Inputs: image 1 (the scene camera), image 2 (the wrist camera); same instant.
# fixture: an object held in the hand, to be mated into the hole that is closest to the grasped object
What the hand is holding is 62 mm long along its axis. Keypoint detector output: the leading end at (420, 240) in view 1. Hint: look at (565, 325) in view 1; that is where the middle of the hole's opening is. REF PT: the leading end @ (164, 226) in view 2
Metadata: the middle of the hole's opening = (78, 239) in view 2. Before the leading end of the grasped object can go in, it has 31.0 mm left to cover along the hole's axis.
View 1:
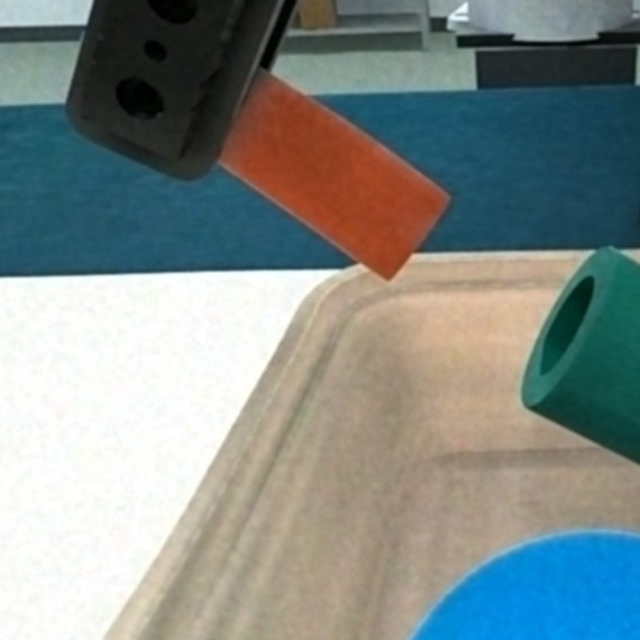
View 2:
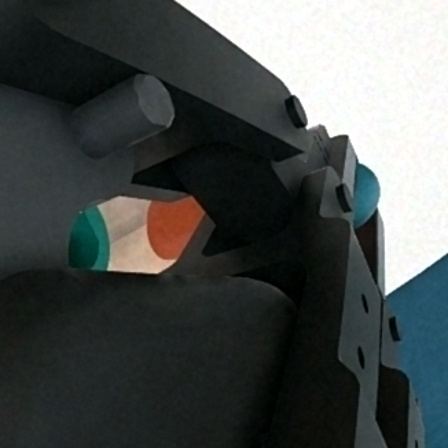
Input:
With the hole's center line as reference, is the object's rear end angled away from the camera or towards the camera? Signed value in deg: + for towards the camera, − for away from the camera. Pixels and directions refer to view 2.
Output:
5
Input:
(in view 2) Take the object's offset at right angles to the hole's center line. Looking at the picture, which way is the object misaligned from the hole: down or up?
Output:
Down
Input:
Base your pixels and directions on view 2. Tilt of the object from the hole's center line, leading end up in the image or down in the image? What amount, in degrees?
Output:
Up, 5°
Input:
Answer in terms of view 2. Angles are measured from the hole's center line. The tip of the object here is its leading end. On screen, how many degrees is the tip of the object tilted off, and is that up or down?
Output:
5°, up
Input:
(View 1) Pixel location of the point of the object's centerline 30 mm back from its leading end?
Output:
(275, 140)
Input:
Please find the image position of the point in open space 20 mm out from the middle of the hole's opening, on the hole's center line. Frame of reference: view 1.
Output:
(471, 275)
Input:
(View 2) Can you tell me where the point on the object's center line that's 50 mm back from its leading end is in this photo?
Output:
(336, 207)
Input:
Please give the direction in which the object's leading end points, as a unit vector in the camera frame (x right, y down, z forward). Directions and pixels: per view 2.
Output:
[-0.84, 0.11, 0.54]
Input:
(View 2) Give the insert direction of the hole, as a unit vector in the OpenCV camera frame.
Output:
[-0.86, 0.19, 0.46]
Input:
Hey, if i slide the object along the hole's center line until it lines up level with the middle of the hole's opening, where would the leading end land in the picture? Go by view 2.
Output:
(79, 244)
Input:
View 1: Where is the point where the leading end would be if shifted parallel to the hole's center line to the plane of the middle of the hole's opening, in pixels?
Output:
(567, 318)
